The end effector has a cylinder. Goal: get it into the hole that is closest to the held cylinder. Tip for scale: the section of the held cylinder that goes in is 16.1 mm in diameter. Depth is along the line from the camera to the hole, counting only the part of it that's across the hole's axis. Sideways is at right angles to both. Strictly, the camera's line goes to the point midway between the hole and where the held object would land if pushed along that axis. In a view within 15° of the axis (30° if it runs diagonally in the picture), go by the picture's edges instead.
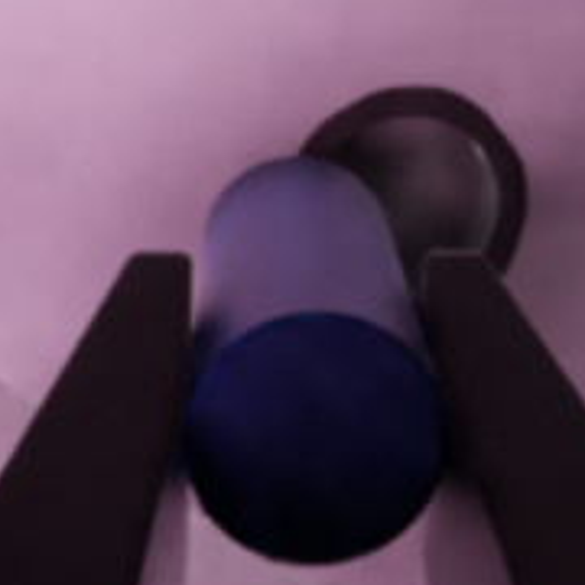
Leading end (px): (296, 247)
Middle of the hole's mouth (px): (405, 211)
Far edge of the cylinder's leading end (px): (339, 327)
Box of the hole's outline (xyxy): [309, 116, 501, 304]
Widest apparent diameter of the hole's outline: 197 px
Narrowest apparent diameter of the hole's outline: 180 px
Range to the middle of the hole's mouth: 16.7 cm
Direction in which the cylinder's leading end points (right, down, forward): [-0.10, -0.15, 0.98]
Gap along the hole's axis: 2 mm
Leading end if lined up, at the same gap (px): (409, 217)
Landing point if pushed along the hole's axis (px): (293, 241)
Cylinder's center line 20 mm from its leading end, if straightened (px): (332, 330)

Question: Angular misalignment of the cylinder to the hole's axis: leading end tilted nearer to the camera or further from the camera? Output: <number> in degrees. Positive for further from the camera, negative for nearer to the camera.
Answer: 8

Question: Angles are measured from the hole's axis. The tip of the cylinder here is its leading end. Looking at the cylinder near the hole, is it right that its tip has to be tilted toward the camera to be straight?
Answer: Yes

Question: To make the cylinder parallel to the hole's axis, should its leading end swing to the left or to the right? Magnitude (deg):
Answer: Left, 4°

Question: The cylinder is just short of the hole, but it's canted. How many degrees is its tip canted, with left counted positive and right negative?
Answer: -4°

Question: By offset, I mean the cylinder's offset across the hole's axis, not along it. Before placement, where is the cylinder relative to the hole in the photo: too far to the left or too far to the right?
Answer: It's too far to the left.

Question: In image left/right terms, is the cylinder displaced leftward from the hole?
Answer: Yes
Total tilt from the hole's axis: 8°
